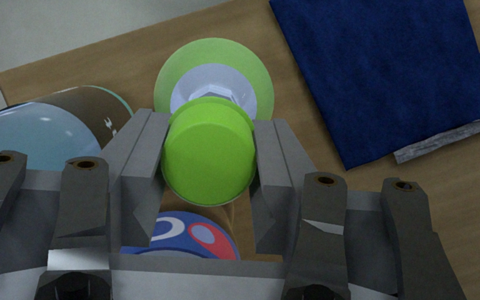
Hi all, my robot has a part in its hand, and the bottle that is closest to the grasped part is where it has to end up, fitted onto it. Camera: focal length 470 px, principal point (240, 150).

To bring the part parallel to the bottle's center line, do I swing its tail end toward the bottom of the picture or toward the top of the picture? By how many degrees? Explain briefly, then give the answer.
Leading end at (210, 141)
20 mm back along its center line: (208, 162)
If it were straight, that would be at (209, 155)
The difference has a component of 7.4 px toward the bottom of the picture
At about 3.1 px/mm, that's 7.4 / 3.1 = 2.4 mm
Its tail end leans asin(2.4 / 20) = 7° that way, so its leading end points toward the top of the picture
Answer: up, 7°
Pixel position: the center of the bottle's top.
(212, 118)
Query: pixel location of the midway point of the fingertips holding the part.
(210, 143)
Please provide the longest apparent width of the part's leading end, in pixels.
93 px
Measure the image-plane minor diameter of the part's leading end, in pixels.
88 px
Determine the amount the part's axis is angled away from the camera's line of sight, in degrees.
19°
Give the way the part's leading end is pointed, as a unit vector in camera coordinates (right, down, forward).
[-0.03, -0.34, 0.94]
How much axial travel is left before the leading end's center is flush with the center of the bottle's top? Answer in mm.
Hard to tell when looking along the axis: about 28 to 50 mm. A side view would settle it.
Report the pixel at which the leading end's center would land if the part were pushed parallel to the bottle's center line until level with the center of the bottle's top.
(212, 122)
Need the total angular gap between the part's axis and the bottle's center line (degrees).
7°
